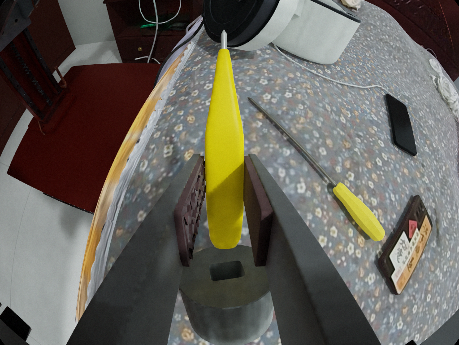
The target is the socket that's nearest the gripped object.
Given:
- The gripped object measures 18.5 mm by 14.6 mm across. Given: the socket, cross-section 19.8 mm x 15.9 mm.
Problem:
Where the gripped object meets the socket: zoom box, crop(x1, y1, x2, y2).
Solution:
crop(120, 110, 330, 320)
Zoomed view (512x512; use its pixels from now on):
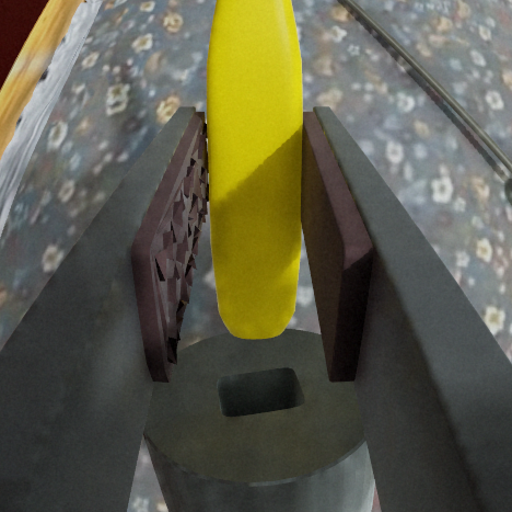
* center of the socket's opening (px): (259, 391)
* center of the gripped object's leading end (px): (256, 326)
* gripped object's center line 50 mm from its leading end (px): (254, 112)
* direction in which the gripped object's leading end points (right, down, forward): [0.00, 0.96, 0.27]
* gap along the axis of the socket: 15.8 mm
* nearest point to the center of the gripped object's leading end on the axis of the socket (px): (254, 338)
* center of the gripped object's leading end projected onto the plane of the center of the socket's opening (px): (261, 377)
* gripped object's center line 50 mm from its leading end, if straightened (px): (238, 110)
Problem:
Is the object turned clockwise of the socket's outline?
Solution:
Yes.
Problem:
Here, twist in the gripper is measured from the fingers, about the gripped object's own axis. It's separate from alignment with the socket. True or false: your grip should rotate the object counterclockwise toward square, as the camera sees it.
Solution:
False
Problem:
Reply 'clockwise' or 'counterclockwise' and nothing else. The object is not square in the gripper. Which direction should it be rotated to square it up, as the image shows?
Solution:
clockwise
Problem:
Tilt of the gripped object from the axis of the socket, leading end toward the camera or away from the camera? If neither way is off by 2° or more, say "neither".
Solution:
away
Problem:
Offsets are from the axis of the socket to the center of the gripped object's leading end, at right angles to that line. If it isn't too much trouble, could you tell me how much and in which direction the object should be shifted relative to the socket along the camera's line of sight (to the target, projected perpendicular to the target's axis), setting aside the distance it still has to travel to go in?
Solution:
5.2 mm toward the camera
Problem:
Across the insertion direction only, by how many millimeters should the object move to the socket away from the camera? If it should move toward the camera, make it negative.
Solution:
-5.2 mm
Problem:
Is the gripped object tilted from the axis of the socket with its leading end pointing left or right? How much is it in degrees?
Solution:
left, 3.5°
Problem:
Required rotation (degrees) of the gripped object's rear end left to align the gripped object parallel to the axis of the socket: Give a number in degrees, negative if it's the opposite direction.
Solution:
3.5
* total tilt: 5.4°
